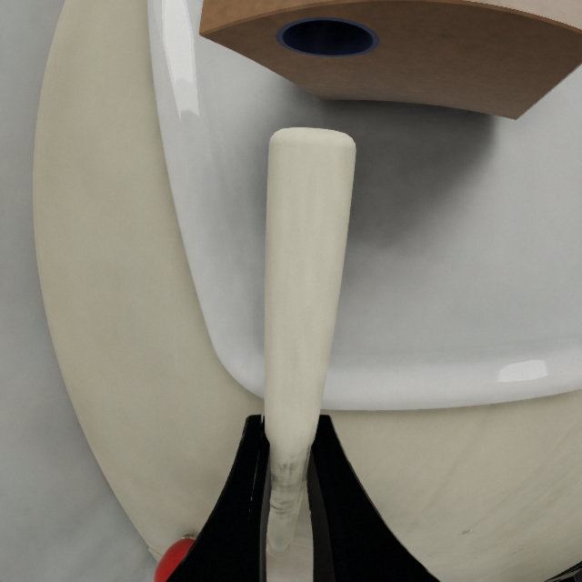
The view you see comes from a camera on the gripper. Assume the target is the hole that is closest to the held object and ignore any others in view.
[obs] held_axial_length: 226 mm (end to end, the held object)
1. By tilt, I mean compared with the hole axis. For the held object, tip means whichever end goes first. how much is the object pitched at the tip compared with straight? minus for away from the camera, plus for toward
+4°
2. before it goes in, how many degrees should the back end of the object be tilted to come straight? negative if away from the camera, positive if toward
+4°
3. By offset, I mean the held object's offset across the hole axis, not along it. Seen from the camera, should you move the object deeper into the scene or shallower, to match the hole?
Deeper
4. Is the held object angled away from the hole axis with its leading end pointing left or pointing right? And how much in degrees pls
1° right
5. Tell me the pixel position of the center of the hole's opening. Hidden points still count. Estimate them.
[327, 39]
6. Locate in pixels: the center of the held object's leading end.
[313, 130]
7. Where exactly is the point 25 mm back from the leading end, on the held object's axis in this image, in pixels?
[303, 269]
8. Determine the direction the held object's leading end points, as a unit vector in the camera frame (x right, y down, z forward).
[0.05, -0.89, -0.45]
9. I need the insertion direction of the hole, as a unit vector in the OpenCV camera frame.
[0.05, -0.92, -0.38]
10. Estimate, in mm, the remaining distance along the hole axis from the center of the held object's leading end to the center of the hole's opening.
18.7 mm
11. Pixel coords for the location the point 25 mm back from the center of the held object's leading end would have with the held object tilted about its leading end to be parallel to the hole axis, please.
[305, 272]
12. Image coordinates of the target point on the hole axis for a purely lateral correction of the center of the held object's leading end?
[323, 133]
